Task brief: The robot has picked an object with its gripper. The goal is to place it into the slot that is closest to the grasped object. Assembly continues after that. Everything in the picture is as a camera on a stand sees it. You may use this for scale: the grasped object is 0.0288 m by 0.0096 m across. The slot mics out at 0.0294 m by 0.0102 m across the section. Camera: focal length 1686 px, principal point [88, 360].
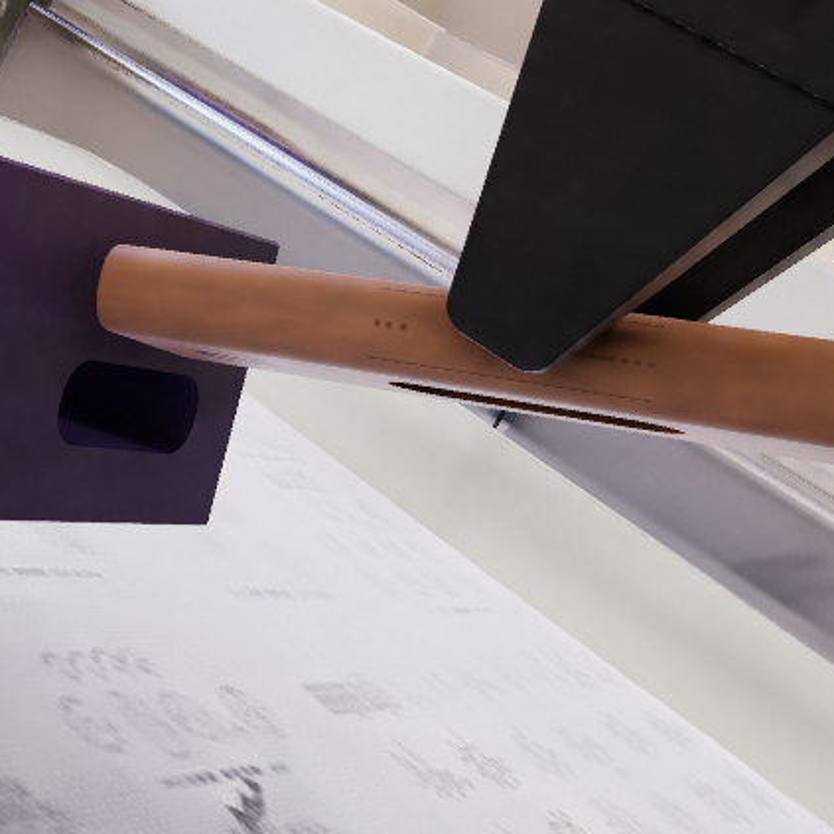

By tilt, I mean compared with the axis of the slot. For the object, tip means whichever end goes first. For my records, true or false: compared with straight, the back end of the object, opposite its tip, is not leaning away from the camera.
False
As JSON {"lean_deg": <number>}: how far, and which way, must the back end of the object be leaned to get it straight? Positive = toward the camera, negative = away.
{"lean_deg": 7}
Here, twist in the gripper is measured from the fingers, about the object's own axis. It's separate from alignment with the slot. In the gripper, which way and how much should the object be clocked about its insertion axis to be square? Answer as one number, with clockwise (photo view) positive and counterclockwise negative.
-5°
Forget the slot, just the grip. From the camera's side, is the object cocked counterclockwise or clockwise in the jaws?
clockwise
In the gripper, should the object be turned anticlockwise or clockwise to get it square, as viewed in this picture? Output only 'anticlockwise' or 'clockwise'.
anticlockwise
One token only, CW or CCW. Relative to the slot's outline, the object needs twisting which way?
CCW
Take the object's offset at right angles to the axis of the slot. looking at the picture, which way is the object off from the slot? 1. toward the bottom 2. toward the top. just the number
2
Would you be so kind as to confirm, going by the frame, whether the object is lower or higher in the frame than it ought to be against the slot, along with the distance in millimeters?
Higher, 12.7 mm
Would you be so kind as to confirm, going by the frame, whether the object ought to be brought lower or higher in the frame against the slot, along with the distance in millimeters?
Lower, 12.7 mm
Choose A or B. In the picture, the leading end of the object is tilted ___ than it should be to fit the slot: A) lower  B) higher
A
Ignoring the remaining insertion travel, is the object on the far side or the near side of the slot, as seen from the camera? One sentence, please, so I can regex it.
It is on the near side.
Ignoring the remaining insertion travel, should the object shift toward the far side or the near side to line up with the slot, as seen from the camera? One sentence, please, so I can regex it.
It should shift toward the far side.
